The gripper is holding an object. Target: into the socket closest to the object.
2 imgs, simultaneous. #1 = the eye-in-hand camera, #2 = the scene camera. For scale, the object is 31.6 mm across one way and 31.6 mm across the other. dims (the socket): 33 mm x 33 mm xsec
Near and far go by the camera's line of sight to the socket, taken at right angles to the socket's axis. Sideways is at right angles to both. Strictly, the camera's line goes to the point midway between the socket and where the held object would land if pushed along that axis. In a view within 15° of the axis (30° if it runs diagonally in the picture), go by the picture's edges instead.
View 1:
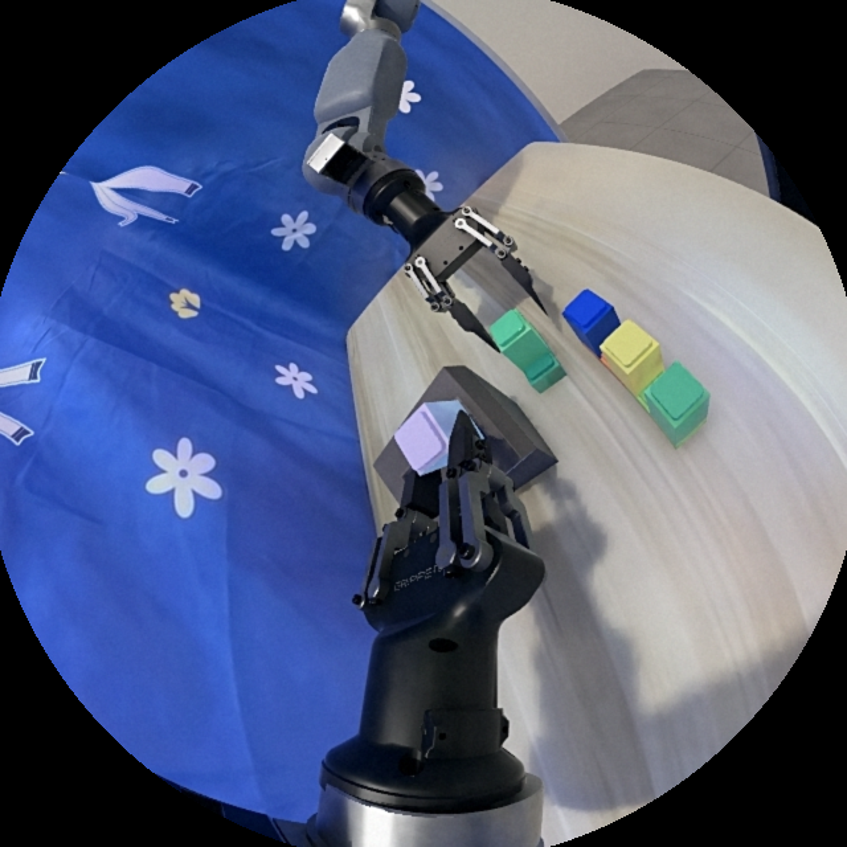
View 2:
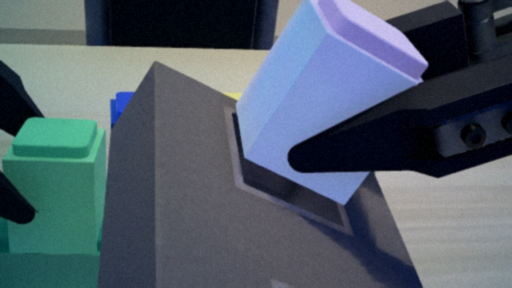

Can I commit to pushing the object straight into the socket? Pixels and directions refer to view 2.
Not yet. Tilt the object's tail end 3.6° to the right and 3.8° nearer to the camera, pivoting on its leading end. Twist it 5.1° anticlockwise, as seen from its tail end. Shift the object 2.4 mm to the right and 0.6 mm nearer to the camera. Then push it straight in.
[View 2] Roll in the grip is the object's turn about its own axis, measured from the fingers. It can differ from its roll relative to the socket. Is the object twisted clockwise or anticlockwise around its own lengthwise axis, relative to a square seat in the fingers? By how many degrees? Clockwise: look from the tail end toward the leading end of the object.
1.1° clockwise
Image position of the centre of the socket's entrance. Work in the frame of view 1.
[458, 434]
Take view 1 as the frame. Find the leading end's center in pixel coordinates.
[455, 432]
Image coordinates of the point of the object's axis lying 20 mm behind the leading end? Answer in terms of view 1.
[439, 436]
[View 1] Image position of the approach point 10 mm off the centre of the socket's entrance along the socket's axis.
[450, 437]
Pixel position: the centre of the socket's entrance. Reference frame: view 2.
[286, 167]
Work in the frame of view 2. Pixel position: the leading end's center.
[287, 152]
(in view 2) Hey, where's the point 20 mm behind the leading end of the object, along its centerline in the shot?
[326, 96]
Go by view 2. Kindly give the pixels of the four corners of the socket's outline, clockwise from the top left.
[231, 112], [320, 154], [344, 227], [243, 183]
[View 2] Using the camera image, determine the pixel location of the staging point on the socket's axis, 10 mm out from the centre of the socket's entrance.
[306, 142]
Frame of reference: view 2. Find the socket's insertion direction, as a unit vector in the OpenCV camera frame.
[-0.55, 0.71, 0.44]
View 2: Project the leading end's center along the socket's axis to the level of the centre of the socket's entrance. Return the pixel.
[280, 161]
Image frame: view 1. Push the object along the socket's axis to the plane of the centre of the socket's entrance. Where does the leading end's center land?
[458, 431]
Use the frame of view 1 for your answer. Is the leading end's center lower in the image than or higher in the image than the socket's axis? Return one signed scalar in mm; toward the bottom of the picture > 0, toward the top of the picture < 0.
-2.3
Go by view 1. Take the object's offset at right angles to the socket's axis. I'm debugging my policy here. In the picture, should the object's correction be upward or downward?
Downward
